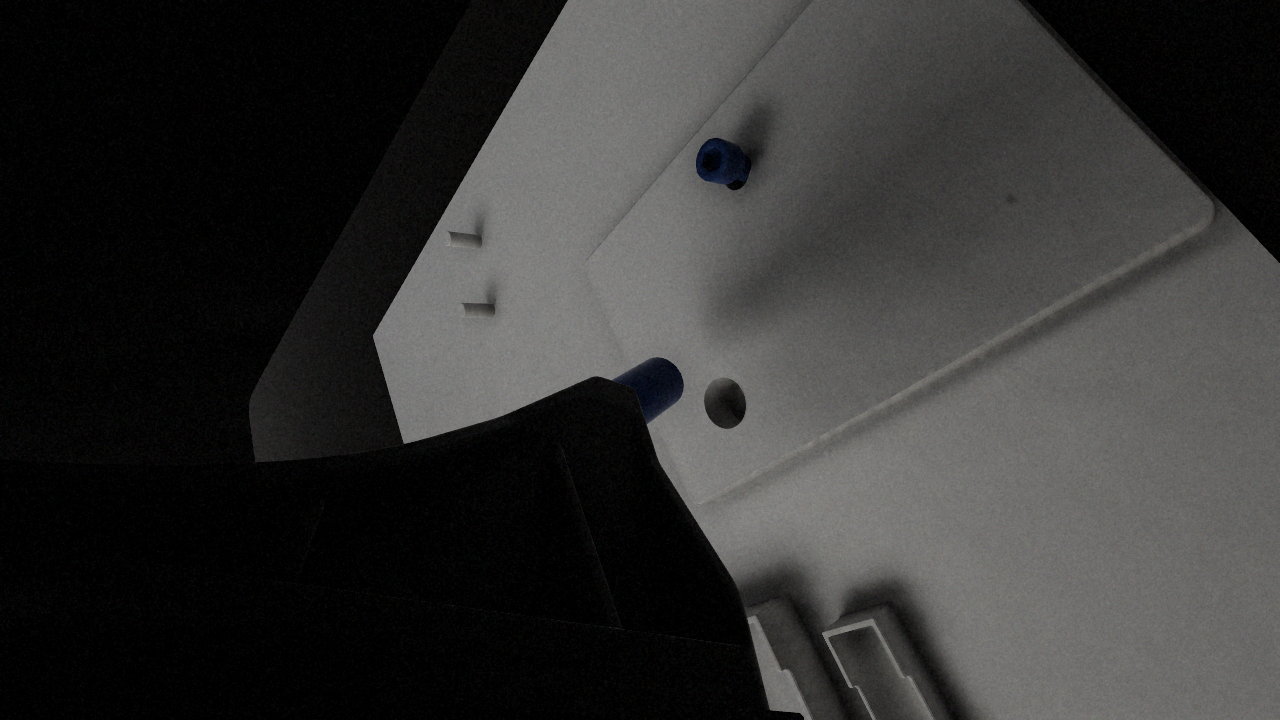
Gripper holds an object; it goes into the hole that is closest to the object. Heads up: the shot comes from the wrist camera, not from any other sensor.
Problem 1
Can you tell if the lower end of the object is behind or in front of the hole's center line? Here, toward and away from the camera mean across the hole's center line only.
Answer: Behind
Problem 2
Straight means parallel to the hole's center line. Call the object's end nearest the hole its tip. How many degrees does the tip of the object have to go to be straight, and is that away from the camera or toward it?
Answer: 10.1°, toward the camera
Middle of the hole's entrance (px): [724, 403]
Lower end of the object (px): [661, 381]
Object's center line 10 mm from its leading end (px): [644, 392]
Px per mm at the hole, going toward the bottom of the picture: 3.1
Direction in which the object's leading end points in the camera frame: [0.51, -0.28, 0.81]
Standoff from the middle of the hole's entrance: 25.4 mm
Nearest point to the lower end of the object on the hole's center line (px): [673, 411]
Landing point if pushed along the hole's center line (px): [712, 376]
